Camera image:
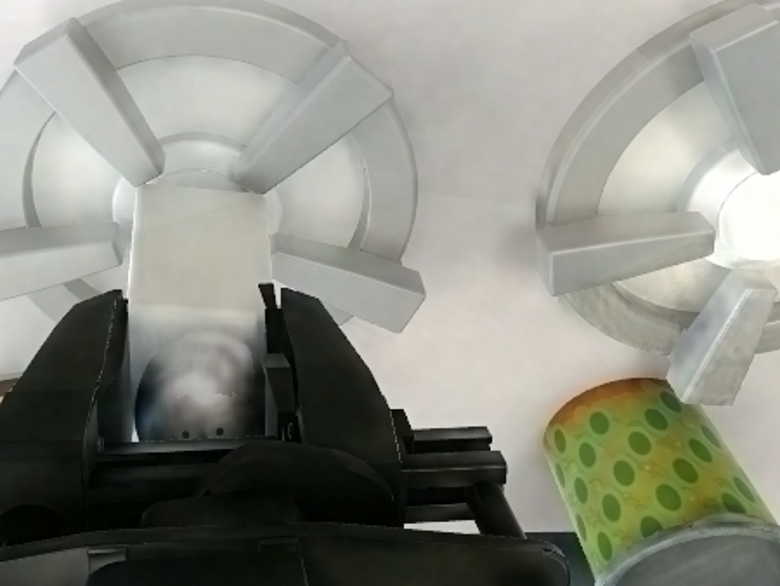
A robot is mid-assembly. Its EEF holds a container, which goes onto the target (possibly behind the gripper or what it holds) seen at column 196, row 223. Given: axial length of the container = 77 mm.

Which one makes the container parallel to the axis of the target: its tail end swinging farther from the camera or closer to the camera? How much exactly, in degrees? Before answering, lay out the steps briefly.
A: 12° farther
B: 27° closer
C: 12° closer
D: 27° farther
Leading end at (195, 246)
50 mm back along its center line: (195, 357)
If it were straight, that would be at (183, 397)
The difference has a component of 36.3 px closer to the camera
At about 3.35 px/mm, that's 36.3 / 3.35 = 10.8 mm
Its tail end leans asin(10.8 / 50) = 12° that way, so its leading end points farther from the camera
=> A
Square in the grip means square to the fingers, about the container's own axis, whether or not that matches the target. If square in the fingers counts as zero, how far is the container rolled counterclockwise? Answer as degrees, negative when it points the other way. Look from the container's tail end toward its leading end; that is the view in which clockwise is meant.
-7
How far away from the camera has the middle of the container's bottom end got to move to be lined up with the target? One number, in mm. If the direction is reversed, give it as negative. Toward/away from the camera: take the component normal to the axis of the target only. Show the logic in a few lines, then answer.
Leading end at (195, 246), target at (196, 223)
Gap along the axis ≈ 14.6 mm
Pushed straight on, it lands at (198, 214)
Its miss has a component of 8.9 px closer to the camera
Scale that way ≈ 2.78 px/mm
Offset = 8.9 / 2.78 = 3.2 mm
=> 3.2
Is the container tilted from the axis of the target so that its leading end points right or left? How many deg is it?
left, 2°
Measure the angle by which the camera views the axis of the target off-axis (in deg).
38°
